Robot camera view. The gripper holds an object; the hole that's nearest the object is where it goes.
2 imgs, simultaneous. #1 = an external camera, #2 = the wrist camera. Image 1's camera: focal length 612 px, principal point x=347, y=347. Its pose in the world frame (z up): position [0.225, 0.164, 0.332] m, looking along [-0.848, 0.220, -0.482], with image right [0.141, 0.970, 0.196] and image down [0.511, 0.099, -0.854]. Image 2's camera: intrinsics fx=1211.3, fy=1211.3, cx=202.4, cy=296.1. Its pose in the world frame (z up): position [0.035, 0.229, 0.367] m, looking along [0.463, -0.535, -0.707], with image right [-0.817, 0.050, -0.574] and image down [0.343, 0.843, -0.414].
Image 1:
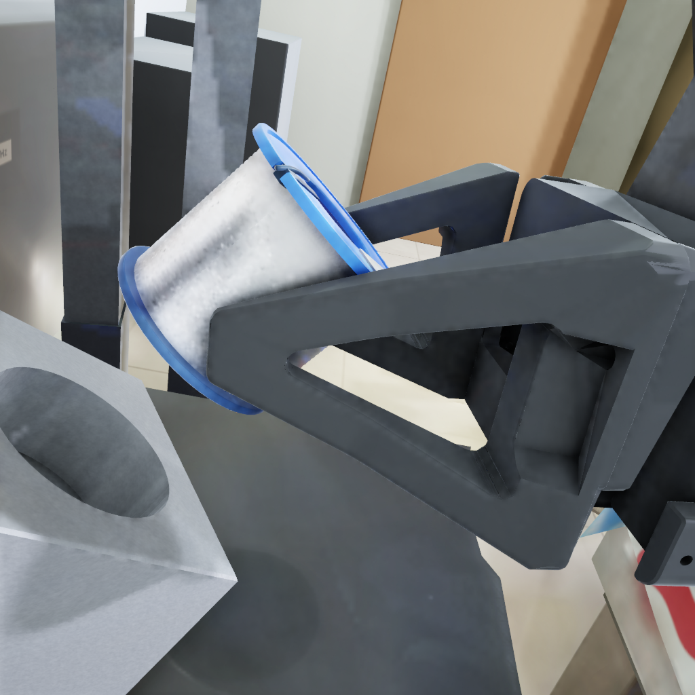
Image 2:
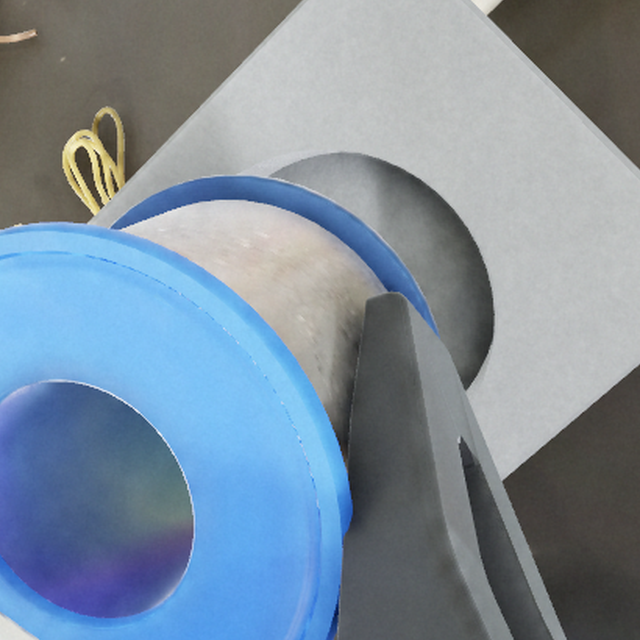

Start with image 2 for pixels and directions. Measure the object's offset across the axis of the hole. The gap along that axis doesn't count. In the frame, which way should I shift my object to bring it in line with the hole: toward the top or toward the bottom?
top
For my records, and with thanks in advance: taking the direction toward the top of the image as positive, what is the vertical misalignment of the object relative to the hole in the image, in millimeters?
-2.2 mm
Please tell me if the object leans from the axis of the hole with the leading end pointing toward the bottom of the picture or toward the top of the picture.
up
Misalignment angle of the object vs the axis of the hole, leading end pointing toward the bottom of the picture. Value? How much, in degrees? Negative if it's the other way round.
-7
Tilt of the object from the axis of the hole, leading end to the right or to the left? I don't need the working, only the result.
right
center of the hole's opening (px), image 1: x=87, y=438
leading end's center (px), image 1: x=199, y=331
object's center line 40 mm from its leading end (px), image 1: x=332, y=219
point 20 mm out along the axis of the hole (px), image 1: x=143, y=379
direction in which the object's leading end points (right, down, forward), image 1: [-0.77, 0.60, 0.21]
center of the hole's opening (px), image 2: x=321, y=318
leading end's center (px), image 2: x=246, y=375
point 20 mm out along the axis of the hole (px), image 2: x=297, y=336
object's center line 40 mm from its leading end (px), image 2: x=80, y=501
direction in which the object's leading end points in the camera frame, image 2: [0.39, -0.22, 0.89]
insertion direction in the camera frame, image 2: [0.25, -0.10, 0.96]
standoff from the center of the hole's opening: 38.2 mm
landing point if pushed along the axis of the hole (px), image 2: x=303, y=332
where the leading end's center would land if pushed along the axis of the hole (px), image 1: x=90, y=448
